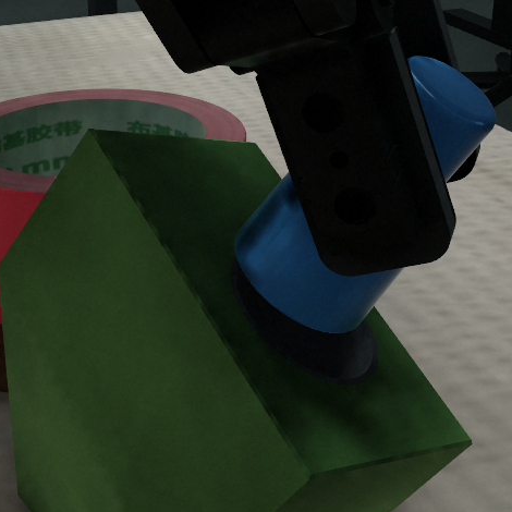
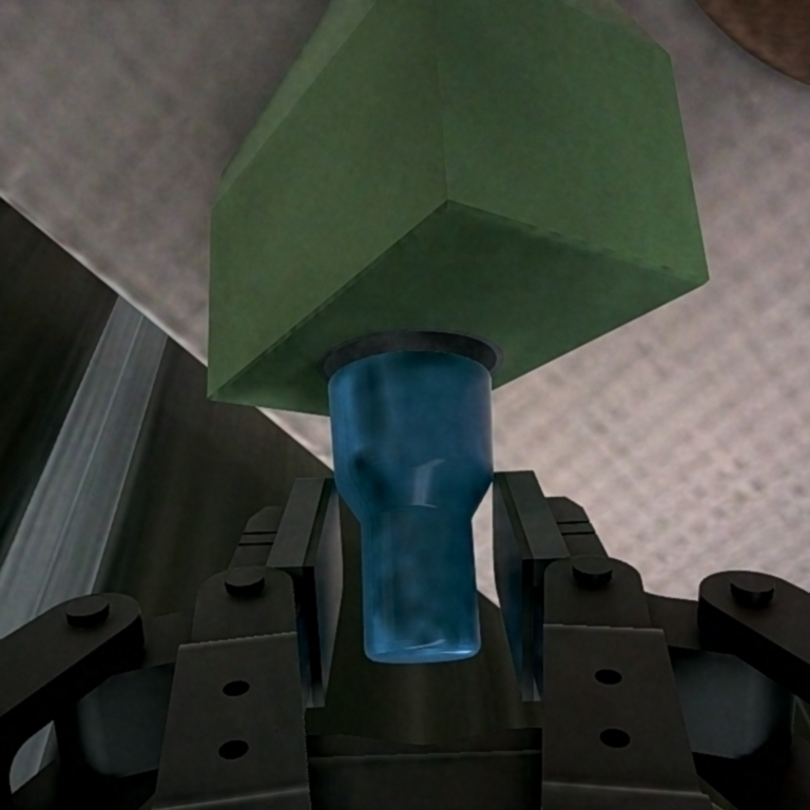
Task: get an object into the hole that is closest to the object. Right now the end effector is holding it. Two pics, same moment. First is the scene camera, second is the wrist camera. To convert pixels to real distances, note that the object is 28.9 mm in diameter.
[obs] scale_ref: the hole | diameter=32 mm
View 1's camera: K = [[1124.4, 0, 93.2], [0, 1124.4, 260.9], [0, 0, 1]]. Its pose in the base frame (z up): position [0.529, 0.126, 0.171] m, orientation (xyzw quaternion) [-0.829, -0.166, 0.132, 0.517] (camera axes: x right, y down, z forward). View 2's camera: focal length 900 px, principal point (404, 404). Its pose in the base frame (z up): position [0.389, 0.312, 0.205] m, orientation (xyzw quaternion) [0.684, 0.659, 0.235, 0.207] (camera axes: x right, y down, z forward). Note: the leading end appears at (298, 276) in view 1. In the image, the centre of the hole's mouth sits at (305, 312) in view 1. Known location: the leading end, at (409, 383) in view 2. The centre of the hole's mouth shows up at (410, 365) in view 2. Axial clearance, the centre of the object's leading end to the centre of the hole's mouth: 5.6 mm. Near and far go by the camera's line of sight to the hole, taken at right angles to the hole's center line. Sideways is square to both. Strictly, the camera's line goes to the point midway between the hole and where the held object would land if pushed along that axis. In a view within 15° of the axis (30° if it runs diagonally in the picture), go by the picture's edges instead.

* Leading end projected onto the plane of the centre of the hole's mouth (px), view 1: (281, 295)
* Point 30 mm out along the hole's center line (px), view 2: (419, 525)

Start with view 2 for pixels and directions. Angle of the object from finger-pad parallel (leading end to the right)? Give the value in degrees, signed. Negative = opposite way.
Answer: -1
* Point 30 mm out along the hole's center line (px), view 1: (404, 206)

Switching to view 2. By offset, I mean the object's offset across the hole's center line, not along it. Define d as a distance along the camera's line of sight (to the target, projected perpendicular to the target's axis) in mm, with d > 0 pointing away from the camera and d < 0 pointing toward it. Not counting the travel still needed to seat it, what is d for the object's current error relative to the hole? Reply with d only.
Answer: -5.7

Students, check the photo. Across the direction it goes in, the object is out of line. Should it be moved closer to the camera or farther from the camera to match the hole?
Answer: Farther

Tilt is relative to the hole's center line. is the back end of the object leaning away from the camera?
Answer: no

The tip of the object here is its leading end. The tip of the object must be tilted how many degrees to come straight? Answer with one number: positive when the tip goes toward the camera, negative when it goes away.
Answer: +2°
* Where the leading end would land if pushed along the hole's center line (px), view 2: (408, 354)
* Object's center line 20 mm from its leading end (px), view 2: (414, 492)

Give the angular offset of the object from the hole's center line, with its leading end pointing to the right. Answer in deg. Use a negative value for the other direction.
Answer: 0
